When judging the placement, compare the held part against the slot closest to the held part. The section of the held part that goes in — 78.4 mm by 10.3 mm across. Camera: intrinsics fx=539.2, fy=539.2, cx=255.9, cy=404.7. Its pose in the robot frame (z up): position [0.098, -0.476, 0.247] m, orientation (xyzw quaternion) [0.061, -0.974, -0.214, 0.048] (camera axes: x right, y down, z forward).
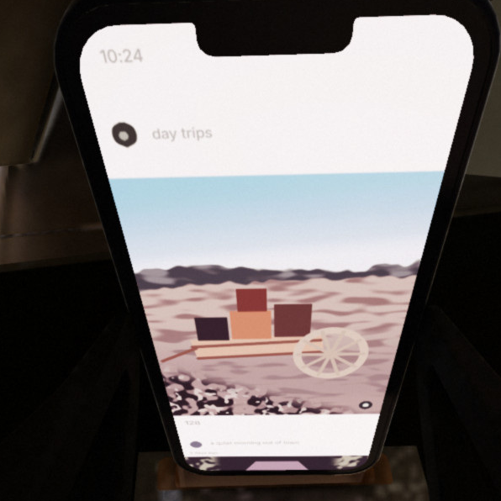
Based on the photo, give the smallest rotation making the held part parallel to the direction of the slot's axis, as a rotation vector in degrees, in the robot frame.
[2, -2, -3]
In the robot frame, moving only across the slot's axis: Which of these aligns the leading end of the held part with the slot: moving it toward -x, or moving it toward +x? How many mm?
0 mm
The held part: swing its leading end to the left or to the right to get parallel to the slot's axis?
left
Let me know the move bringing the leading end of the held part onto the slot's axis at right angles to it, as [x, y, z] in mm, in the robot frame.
[0.1, 0.0, -0.1]
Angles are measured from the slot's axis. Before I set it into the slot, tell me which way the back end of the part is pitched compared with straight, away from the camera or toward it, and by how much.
Toward the camera by 2°
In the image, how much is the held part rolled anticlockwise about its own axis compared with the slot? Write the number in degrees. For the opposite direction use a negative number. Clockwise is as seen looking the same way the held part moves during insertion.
-3
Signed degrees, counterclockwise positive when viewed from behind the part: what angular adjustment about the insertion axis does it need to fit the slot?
+3
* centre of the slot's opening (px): (275, 470)
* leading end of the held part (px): (276, 465)
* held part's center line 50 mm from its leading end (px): (275, 389)
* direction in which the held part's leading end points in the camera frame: [0.03, 0.59, 0.81]
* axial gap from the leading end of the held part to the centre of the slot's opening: 4 mm
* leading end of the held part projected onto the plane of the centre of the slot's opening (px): (275, 470)
